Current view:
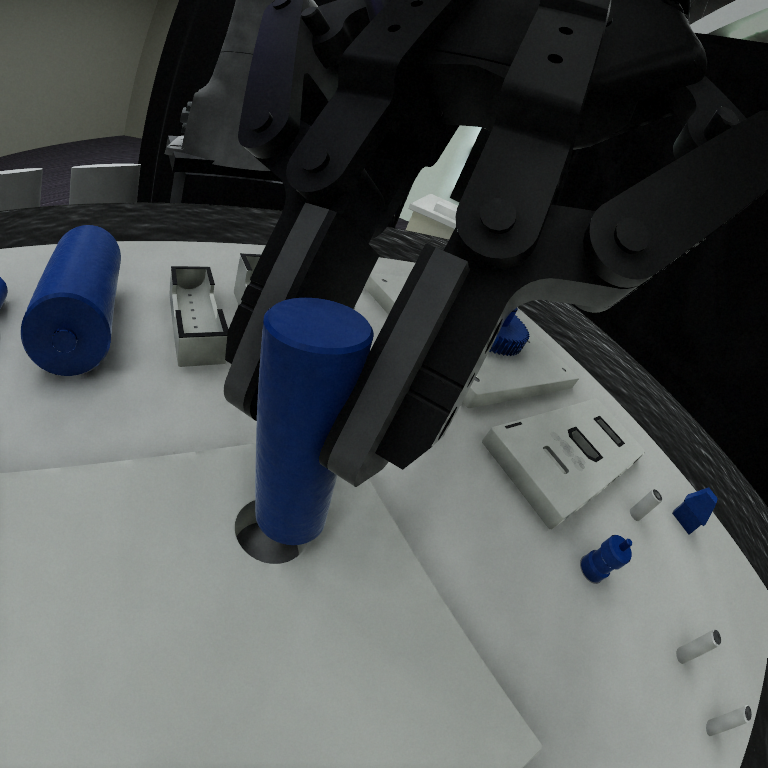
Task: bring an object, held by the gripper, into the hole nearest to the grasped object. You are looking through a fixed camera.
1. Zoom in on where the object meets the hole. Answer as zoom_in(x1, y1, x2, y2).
zoom_in(110, 270, 440, 600)
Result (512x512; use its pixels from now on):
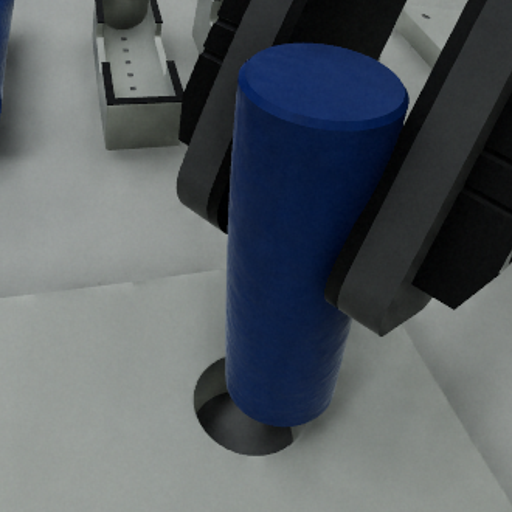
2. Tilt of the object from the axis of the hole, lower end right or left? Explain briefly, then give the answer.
Lower end at (280,381)
30 mm back along its center line: (300,229)
If it were straight, that would be at (327,245)
The difference has a component of 30.9 px left
At about 9.23 px/mm, that's 30.9 / 9.23 = 3.3 mm
Its tail end leans asin(3.3 / 30) = 6° that way, so its lower end points right
Answer: right
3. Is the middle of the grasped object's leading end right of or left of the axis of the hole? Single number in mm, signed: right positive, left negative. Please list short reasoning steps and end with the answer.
Lower end at (280,381), hole at (251,402)
Gap along the axis ≈ 3.8 mm
Pushed straight in, it lands at (276,393)
Its miss has a component of 21.5 px right
Scale that way ≈ 6.76 px/mm
Offset = 21.5 / 6.76 = 3.2 mm
Answer: 3.2
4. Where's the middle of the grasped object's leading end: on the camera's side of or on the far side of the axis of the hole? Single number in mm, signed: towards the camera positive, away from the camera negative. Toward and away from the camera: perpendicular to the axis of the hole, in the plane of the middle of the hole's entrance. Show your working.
Lower end at (280,381), hole at (251,402)
Gap along the axis ≈ 3.8 mm
Pushed straight in, it lands at (276,393)
Its miss has a component of 16.2 px away from the camera
Scale that way ≈ 5.75 px/mm
Offset = 16.2 / 5.75 = 2.8 mm
Answer: -2.8
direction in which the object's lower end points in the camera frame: [-0.24, 0.79, 0.56]
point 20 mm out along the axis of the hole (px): (271,327)
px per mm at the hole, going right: 6.8
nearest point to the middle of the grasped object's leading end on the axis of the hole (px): (254,390)
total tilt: 7°
